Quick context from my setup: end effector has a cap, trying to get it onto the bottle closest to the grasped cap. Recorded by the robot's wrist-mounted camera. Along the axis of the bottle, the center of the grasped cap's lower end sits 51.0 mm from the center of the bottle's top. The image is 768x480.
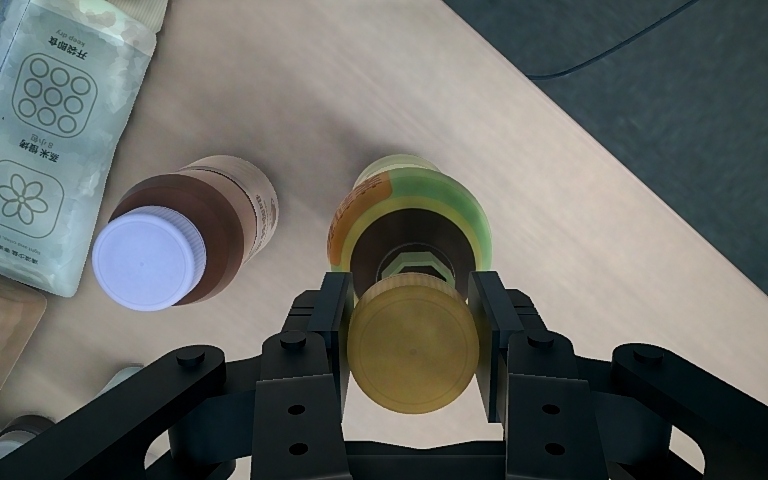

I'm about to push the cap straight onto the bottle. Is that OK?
No. Swing the cap's rear end 7.5 degrees to the far side, pivoting on its leading end. Shift the cap 3.9 mm right and 8.0 mm to the far side. Then guide it straight on.
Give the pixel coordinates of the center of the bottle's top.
(418, 296)
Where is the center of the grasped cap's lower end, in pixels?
(411, 333)
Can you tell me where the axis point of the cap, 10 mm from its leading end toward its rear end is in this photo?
(412, 344)
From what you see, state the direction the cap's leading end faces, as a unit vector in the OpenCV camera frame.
[0.02, -0.10, 0.99]
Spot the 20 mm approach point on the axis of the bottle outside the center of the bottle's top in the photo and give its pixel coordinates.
(422, 317)
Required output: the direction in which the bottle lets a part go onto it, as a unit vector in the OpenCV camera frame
[-0.01, -0.23, 0.97]
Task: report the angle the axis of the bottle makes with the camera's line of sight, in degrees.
18.9 degrees
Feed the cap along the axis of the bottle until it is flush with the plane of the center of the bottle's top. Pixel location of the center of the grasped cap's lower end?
(403, 276)
